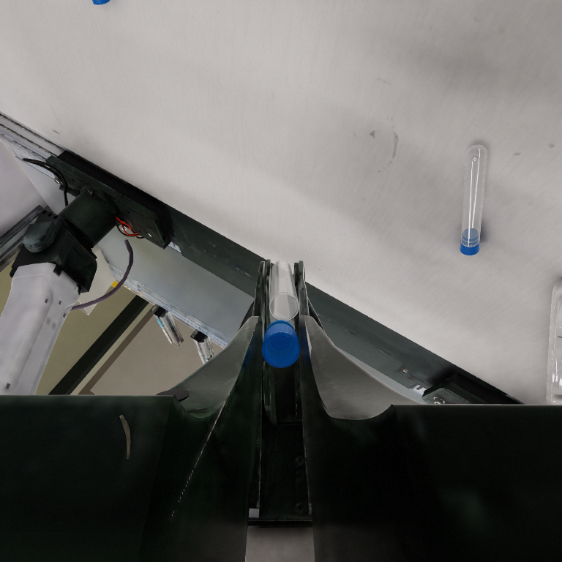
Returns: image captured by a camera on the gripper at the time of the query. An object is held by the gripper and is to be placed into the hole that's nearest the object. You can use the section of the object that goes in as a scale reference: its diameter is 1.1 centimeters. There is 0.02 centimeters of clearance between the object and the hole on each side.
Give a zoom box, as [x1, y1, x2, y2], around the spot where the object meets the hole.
[220, 280, 320, 380]
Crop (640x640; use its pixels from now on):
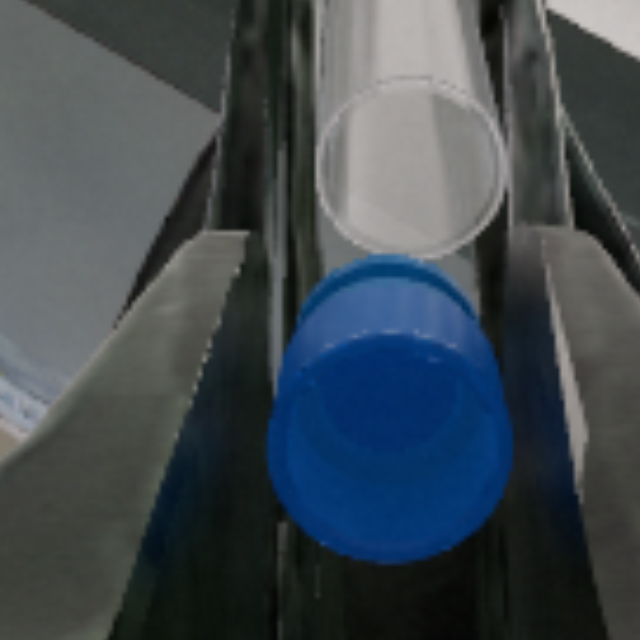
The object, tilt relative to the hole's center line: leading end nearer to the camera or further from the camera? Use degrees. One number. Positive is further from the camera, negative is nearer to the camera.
0
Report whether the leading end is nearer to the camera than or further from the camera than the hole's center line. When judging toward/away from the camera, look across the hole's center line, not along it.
further
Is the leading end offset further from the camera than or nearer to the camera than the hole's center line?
further
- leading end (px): (388, 333)
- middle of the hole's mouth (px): (411, 169)
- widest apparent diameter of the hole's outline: 181 px
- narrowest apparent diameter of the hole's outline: 172 px
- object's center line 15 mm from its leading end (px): (389, 437)
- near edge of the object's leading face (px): (383, 245)
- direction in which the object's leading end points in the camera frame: [-0.01, -0.24, 0.97]
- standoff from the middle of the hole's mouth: 11 mm
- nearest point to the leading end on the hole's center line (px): (415, 229)
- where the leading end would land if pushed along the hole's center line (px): (385, 267)
